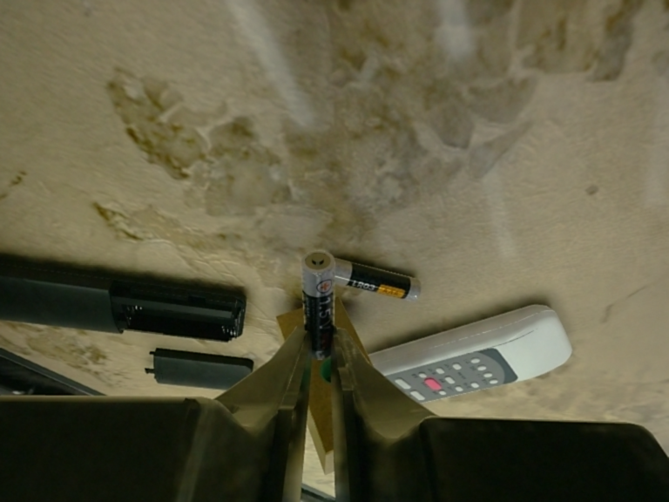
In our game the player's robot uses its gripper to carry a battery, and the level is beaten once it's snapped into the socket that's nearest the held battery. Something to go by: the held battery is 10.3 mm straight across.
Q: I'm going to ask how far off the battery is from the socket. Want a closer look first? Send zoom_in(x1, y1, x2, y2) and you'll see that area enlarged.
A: zoom_in(280, 270, 430, 420)
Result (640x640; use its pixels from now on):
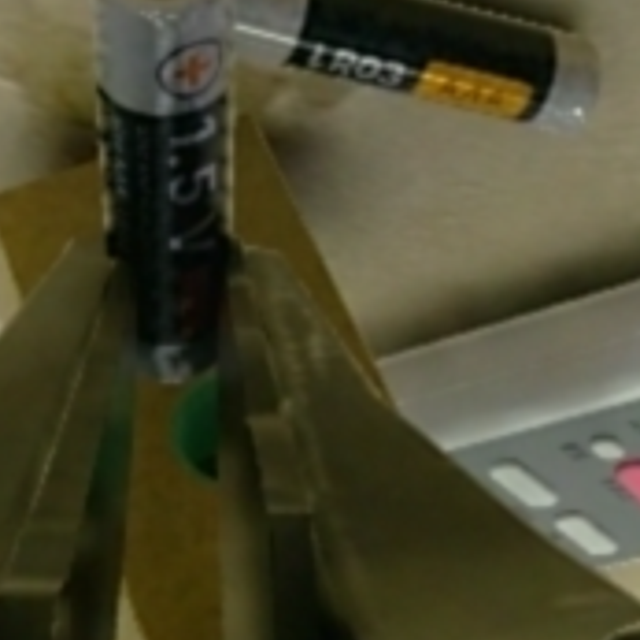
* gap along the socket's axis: 23 mm

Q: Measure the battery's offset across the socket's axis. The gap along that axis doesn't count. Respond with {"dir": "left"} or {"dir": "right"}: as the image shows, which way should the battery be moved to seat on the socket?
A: {"dir": "right"}

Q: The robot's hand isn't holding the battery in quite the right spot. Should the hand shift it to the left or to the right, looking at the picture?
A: It should shift it to the right.
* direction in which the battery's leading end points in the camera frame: [-0.01, 0.76, 0.65]
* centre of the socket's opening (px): (233, 428)

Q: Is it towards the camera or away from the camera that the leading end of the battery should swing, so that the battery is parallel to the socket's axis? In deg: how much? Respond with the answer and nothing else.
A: away, 7.5 degrees

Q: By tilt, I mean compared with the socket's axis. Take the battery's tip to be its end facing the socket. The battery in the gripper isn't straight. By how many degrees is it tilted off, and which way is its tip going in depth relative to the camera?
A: 7.5°, tip toward the camera

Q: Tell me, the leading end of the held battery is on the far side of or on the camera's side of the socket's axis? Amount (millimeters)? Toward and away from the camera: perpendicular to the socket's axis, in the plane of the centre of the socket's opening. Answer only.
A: camera's side, 2 mm

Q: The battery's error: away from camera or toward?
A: Toward the camera.
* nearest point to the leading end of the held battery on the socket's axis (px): (240, 309)
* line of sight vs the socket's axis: 25.4 degrees
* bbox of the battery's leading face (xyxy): [111, 285, 229, 384]
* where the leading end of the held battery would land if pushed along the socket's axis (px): (170, 450)
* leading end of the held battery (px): (170, 333)
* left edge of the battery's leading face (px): (111, 332)
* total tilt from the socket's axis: 7.6 degrees
